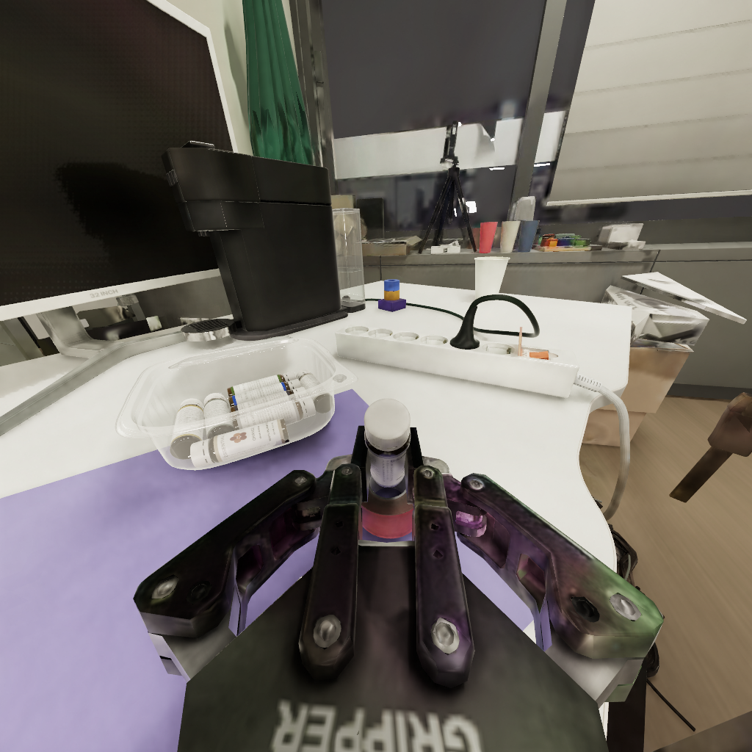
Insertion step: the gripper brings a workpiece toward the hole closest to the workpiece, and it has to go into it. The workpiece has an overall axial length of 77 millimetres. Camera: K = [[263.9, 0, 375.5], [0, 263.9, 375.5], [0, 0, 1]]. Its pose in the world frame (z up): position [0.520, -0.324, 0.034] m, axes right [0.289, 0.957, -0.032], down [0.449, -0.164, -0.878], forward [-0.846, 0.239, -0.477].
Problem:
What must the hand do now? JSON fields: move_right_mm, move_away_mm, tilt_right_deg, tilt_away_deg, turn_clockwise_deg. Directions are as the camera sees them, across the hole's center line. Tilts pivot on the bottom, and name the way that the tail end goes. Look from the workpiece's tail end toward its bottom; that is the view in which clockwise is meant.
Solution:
{"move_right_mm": 0.6, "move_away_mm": -1.7, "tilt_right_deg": 0, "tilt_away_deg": 25, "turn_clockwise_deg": 0}
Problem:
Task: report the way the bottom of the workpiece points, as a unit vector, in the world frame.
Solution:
[-0.40, 0.13, -0.91]
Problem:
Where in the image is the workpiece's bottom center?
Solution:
(387, 470)
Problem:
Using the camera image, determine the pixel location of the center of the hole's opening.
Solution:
(388, 480)
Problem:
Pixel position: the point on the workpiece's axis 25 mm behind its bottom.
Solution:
(387, 457)
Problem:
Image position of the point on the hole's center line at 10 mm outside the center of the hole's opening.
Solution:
(388, 470)
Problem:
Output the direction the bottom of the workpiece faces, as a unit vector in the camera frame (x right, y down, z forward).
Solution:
[0.04, 0.60, 0.80]
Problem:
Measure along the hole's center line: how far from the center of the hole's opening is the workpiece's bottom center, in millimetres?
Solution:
8 mm
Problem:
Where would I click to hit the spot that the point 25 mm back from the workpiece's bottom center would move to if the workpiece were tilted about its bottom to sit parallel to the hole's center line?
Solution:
(387, 442)
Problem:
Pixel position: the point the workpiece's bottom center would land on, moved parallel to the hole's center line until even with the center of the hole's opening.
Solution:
(387, 478)
